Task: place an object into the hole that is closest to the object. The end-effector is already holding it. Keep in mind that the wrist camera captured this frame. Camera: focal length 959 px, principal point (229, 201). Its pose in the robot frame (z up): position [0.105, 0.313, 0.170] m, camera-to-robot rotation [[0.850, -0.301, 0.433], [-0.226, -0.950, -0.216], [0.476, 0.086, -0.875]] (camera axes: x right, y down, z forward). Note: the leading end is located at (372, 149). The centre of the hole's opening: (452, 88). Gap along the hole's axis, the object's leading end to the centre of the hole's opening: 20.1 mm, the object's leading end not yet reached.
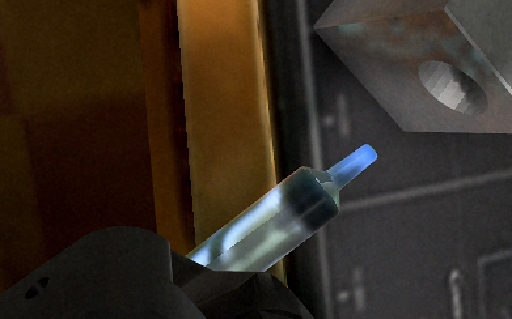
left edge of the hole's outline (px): (419, 65)
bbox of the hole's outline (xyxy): [418, 60, 488, 114]
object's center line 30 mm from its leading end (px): (245, 248)
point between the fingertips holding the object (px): (162, 294)
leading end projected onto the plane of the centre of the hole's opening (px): (431, 70)
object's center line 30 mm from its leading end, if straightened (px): (279, 277)
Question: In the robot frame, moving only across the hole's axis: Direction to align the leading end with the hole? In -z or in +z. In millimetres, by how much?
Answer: +z, 2 mm
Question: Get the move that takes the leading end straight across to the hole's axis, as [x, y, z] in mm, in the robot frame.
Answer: [2.8, -4.3, 1.9]
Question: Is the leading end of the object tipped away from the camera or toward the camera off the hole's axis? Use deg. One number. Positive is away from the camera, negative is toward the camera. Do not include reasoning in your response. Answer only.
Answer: -13
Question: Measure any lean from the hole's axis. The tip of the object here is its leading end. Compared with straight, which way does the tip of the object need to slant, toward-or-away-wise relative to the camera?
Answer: Away from the camera
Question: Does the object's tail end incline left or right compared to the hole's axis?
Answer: left
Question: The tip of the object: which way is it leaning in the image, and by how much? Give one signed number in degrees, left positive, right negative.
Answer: -16°
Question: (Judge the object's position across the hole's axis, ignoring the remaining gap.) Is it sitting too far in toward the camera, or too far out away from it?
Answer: Too far in toward the camera
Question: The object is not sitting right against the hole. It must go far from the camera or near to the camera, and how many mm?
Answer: Far from the camera, by 1 mm.
